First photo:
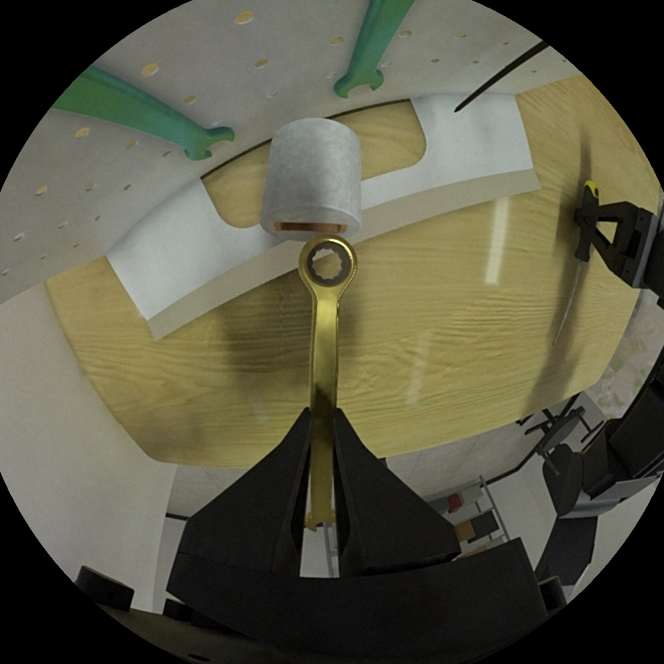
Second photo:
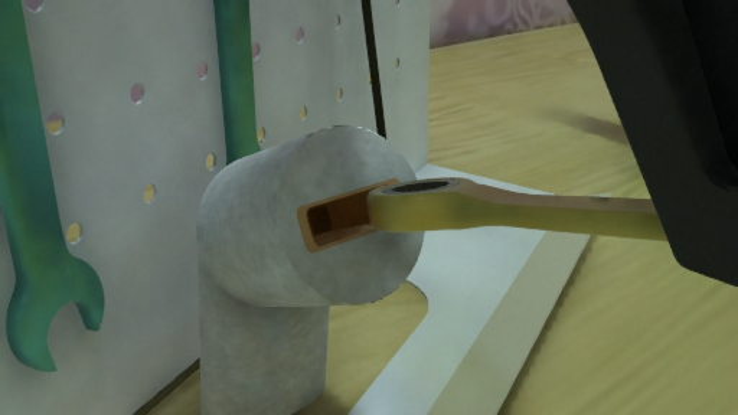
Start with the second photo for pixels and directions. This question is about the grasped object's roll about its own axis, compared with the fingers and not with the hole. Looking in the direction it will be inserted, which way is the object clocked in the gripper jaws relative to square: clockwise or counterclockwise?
Clockwise
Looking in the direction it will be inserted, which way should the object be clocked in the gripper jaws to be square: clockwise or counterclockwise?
Counterclockwise
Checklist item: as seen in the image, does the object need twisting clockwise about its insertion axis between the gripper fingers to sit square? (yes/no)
No
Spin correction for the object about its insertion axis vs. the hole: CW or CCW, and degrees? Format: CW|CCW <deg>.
CCW 3
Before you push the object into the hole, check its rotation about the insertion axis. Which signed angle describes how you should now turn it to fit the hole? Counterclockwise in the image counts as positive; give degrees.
+3°
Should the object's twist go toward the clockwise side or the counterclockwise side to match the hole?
counterclockwise
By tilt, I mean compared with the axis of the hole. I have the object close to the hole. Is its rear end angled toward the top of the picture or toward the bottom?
Bottom
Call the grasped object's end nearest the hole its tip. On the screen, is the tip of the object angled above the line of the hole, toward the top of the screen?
Yes
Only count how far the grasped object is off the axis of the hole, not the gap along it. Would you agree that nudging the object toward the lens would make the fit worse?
No
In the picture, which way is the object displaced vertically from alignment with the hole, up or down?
Up
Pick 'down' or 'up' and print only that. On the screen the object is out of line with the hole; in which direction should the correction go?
down
